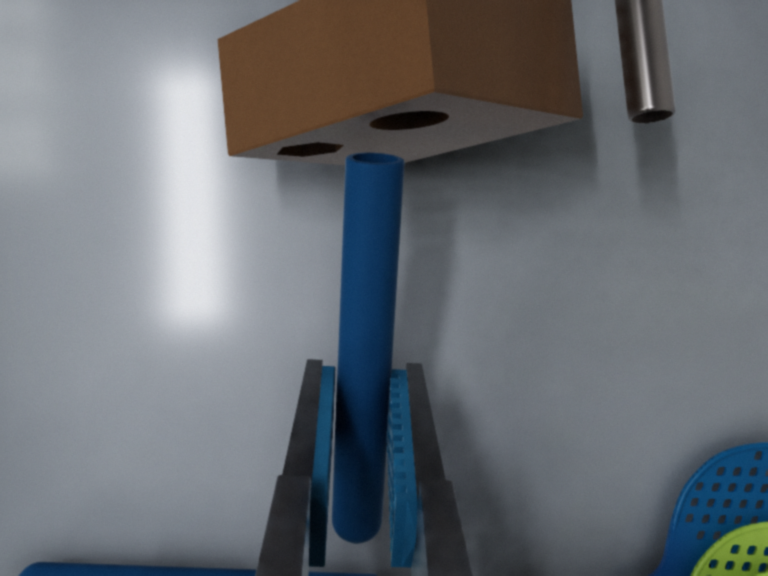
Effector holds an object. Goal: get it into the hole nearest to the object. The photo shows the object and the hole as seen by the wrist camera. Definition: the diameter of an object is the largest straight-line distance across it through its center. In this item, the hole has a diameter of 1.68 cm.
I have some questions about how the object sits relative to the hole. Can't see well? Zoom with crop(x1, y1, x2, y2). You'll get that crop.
crop(160, 70, 500, 410)
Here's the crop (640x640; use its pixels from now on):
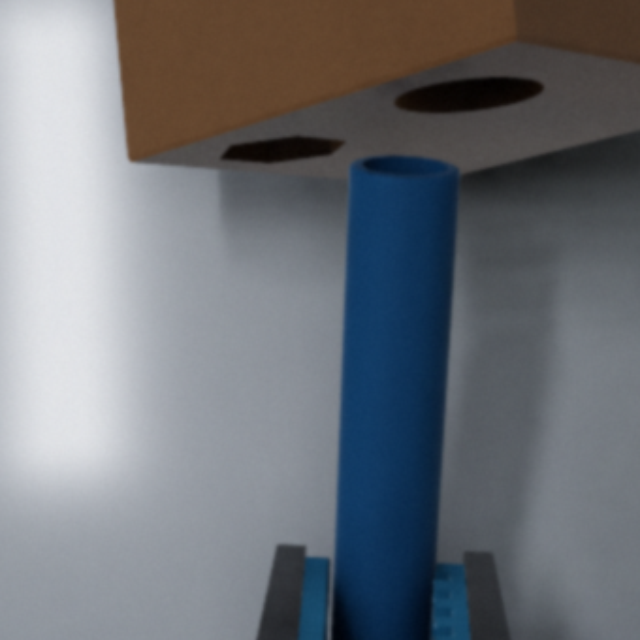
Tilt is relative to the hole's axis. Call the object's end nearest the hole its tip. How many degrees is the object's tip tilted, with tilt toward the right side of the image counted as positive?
9°
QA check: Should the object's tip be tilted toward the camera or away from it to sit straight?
The tip should be tilted 22° away from the camera.
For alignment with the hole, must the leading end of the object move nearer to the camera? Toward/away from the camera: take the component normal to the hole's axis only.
no
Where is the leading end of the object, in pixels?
[405, 165]
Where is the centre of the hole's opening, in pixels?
[468, 95]
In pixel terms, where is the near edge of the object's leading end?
[401, 177]
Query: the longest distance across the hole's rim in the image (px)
150 px
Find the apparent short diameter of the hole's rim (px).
32 px
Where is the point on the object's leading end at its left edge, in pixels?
[349, 163]
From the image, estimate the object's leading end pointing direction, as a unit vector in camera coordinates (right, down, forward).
[0.05, -0.94, -0.35]
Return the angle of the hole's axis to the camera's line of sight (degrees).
78°
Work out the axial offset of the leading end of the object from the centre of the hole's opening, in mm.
8 mm
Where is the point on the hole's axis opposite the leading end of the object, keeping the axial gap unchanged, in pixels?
[475, 163]
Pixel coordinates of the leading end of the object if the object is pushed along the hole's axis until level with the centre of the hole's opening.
[398, 97]
